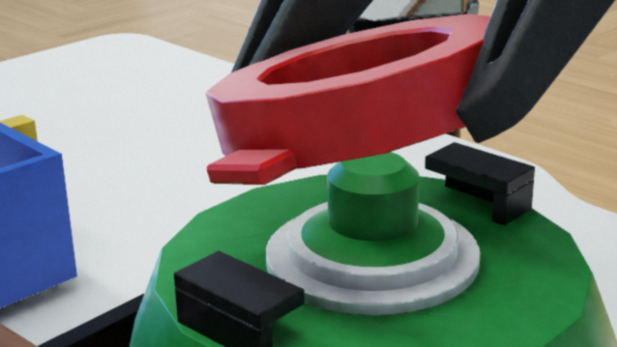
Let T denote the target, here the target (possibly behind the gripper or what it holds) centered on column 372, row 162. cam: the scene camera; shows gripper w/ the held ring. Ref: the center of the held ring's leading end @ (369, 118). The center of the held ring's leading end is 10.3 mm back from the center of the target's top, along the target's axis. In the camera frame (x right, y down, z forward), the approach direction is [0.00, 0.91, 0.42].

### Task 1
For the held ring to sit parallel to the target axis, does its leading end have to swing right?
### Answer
no
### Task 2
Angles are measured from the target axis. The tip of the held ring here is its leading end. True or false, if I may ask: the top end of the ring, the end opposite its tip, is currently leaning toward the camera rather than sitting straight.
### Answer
False
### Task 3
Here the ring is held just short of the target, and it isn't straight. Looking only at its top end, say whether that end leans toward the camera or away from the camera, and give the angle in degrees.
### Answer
Away from the camera, 8°
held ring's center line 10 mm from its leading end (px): (358, 72)
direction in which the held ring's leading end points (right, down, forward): [0.23, 0.93, 0.27]
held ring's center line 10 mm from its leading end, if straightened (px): (369, 73)
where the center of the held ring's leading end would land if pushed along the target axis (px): (369, 162)
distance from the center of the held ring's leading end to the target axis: 0.8 mm
